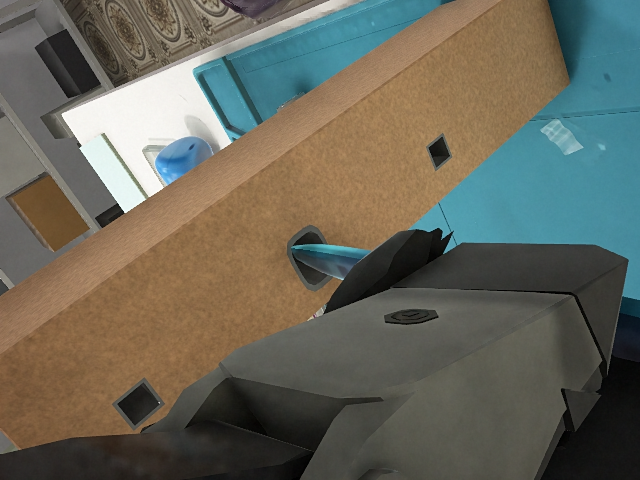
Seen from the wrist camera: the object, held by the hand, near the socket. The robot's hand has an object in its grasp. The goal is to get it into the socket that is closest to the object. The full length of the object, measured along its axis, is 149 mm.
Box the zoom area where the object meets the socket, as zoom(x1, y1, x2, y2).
zoom(210, 180, 370, 340)
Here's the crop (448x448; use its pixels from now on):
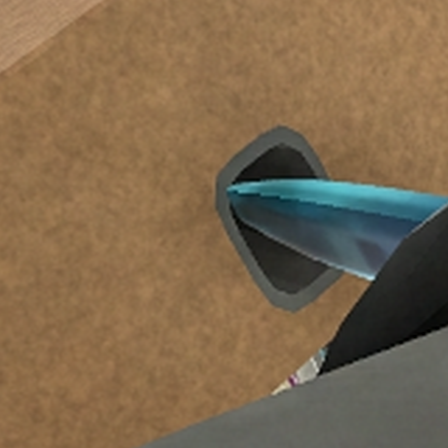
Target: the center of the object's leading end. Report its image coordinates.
[238, 203]
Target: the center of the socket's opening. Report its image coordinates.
[287, 219]
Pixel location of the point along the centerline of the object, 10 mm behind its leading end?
[308, 219]
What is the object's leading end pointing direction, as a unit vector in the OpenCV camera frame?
[-0.57, -0.10, 0.81]
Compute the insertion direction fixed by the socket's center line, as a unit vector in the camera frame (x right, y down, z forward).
[-0.57, -0.10, 0.81]
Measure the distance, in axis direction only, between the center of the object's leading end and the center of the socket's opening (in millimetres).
4 mm
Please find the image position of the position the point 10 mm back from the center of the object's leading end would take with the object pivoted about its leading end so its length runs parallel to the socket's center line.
[309, 218]
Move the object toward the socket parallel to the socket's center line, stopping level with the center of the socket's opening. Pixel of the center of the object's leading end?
[214, 198]
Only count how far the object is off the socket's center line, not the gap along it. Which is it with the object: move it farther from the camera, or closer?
Move it farther from the camera, 8 mm.
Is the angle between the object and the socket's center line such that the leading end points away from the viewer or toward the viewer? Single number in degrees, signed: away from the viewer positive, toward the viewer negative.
0
